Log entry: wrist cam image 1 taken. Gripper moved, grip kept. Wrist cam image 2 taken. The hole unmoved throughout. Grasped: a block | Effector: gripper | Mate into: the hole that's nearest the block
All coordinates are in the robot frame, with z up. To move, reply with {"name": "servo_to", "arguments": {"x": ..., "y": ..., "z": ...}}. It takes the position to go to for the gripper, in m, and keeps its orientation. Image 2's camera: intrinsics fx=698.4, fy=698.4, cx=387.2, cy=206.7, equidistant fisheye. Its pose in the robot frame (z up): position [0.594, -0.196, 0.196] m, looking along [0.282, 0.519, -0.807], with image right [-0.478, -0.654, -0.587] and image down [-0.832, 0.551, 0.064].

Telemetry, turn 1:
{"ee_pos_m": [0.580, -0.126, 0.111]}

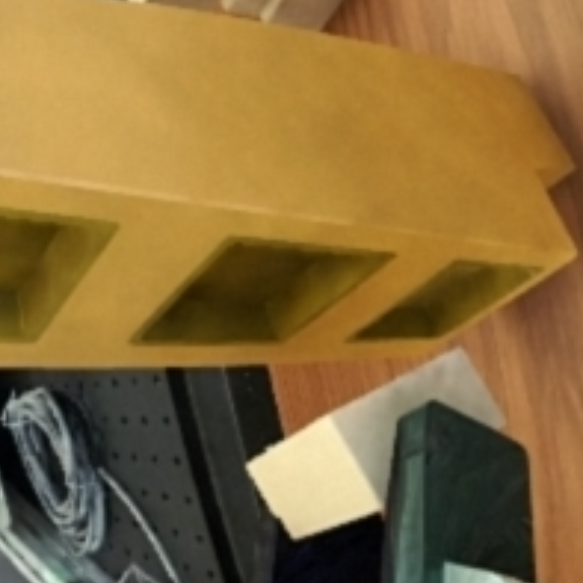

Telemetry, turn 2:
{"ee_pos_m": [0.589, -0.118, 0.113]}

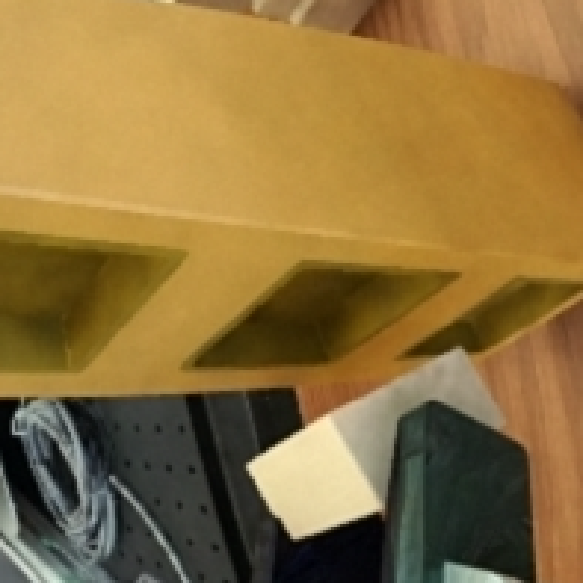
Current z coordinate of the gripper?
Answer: 0.113 m
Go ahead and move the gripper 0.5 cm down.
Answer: {"name": "servo_to", "arguments": {"x": 0.589, "y": -0.118, "z": 0.108}}
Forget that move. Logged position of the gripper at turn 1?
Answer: [0.580, -0.126, 0.111]
